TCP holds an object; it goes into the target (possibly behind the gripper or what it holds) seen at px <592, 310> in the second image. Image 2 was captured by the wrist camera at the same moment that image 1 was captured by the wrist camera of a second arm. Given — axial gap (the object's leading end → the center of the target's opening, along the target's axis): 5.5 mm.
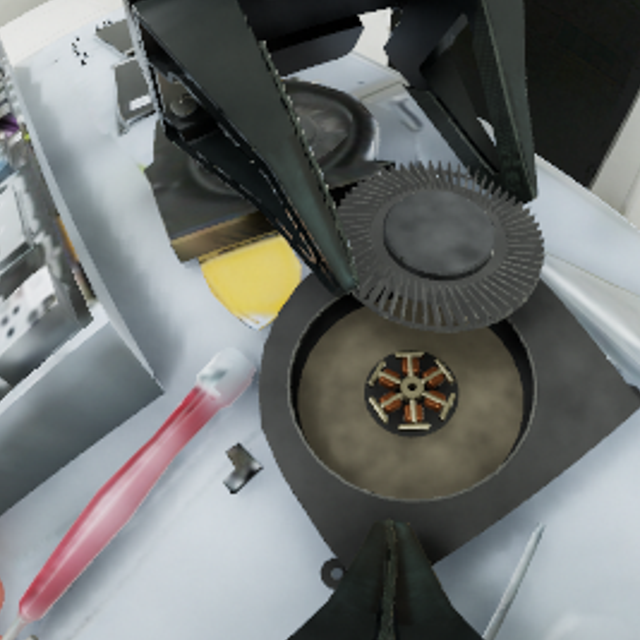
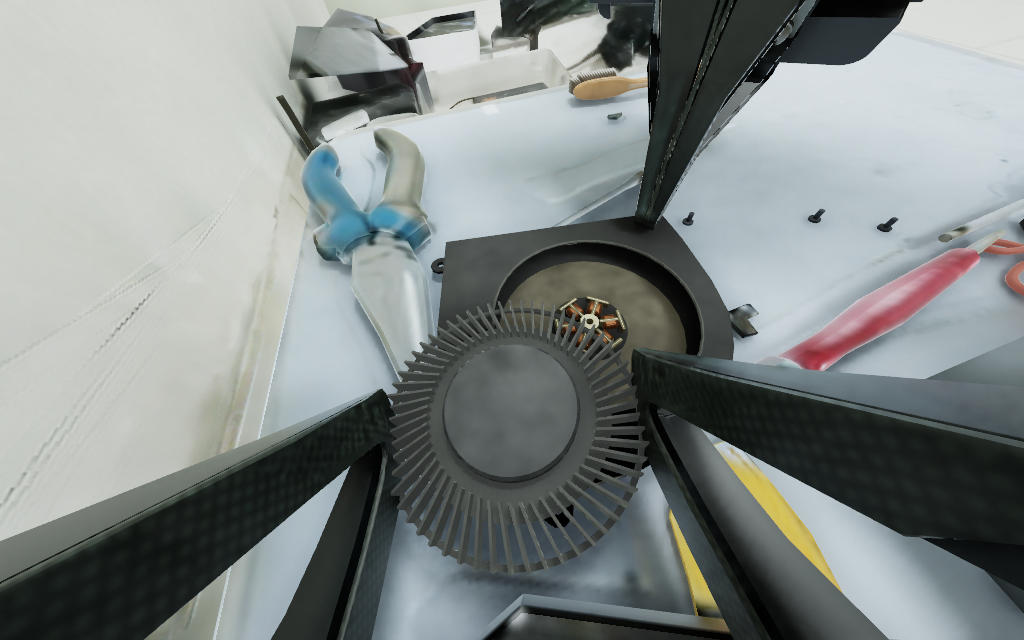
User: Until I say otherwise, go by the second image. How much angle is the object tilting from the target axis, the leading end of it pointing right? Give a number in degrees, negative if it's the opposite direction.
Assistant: 1

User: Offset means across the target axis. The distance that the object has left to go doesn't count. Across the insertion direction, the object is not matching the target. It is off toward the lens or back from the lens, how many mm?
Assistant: Toward the lens, 35.0 mm.

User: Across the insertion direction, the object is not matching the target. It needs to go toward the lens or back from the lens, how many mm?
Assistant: Back from the lens, 35.0 mm.
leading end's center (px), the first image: [438, 240]
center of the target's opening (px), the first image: [413, 376]
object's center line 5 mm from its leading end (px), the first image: [440, 228]
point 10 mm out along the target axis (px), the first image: [414, 357]
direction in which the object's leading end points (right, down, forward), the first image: [-0.01, 0.49, 0.87]
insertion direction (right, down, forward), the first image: [0.01, 0.50, 0.87]
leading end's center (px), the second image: [512, 410]
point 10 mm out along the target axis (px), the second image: [597, 289]
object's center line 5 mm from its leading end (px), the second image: [509, 403]
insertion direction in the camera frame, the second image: [0.08, 0.55, 0.83]
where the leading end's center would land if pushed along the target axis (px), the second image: [513, 416]
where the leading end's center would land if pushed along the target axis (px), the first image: [436, 253]

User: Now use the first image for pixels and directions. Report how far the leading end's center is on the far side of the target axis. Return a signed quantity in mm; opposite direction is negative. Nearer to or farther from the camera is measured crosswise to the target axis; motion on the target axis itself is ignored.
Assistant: 39.7

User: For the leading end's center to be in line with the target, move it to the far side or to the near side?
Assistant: near side
